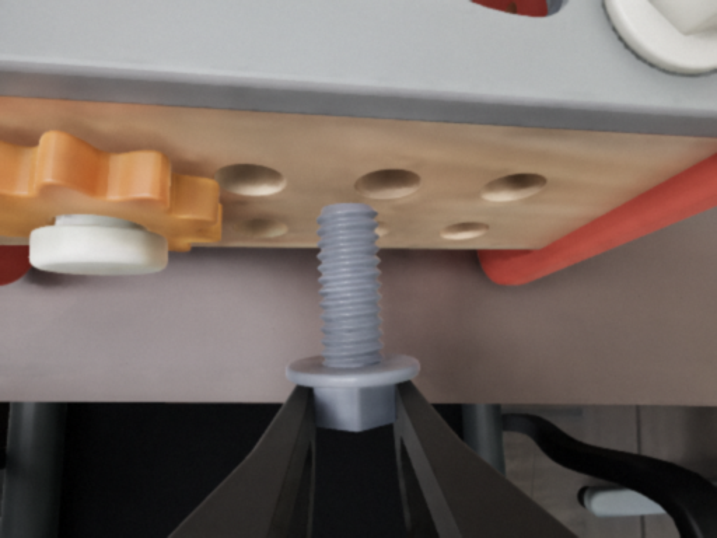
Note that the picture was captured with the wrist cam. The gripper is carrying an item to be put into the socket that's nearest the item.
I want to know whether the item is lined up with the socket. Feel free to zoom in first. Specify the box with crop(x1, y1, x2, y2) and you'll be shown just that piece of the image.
crop(180, 80, 530, 430)
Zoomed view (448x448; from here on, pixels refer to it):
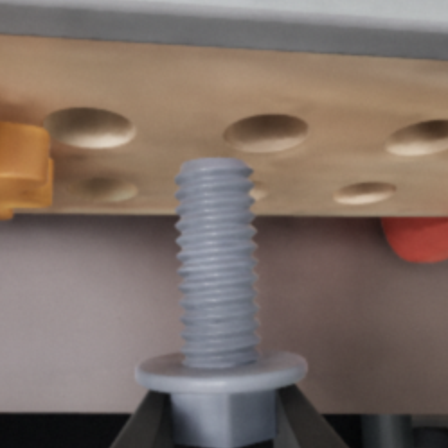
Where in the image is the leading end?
(216, 163)
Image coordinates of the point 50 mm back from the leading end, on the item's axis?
(225, 420)
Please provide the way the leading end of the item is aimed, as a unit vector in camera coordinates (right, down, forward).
[-0.04, -1.00, 0.05]
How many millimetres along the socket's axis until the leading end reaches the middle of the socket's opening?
6.9 mm
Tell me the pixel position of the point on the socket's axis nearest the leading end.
(268, 165)
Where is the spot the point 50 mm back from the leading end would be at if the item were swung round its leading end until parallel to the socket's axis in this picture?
(225, 431)
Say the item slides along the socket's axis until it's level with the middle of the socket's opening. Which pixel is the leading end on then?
(215, 132)
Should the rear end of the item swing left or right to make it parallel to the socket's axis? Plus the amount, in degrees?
Right, 0.5 deg
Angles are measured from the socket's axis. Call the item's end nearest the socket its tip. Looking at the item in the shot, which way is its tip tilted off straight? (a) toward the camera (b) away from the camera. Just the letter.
a
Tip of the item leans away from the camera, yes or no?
No
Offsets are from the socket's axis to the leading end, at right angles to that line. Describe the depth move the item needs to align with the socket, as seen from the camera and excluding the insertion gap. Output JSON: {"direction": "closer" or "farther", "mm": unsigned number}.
{"direction": "farther", "mm": 2.3}
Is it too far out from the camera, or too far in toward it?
Too far in toward the camera, 2.3 mm.
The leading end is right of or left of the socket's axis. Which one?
Left
